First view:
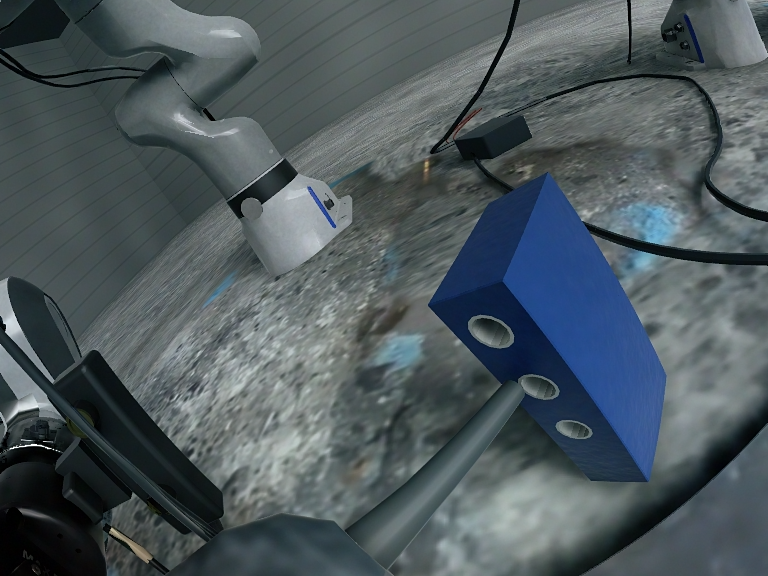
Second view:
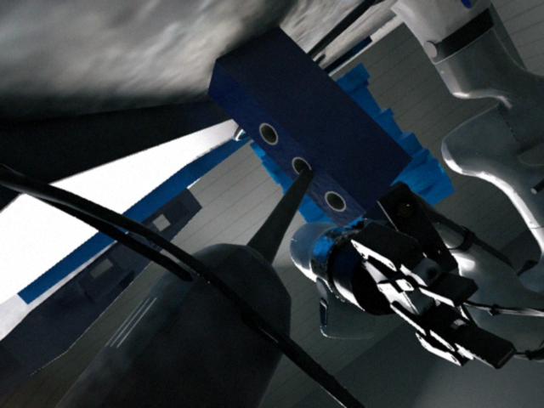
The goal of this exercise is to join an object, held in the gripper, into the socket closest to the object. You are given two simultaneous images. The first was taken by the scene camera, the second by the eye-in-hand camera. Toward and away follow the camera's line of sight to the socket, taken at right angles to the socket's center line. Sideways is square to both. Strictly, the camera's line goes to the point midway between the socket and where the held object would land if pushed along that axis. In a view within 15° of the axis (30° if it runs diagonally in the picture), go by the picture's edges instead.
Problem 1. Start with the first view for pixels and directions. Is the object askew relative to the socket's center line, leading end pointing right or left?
Right

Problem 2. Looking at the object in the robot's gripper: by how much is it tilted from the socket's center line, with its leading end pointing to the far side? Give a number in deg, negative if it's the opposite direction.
3.2

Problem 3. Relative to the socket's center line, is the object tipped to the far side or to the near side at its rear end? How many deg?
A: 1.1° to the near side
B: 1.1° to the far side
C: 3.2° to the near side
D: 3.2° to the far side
C

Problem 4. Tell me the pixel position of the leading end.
(514, 389)

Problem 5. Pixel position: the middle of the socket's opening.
(538, 387)

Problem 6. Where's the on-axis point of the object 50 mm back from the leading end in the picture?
(399, 518)

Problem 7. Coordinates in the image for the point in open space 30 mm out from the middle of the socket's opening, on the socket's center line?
(502, 477)

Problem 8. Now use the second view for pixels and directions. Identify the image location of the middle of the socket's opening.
(301, 167)

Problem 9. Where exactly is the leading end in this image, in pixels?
(307, 173)

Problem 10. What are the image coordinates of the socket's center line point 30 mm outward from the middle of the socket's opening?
(266, 199)

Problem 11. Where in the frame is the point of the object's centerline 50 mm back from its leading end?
(265, 242)

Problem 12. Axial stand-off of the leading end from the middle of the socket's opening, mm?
3.6 mm

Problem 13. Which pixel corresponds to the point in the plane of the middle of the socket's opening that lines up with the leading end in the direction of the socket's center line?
(311, 170)

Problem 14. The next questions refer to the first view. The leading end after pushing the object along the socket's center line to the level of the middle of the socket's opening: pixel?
(518, 379)
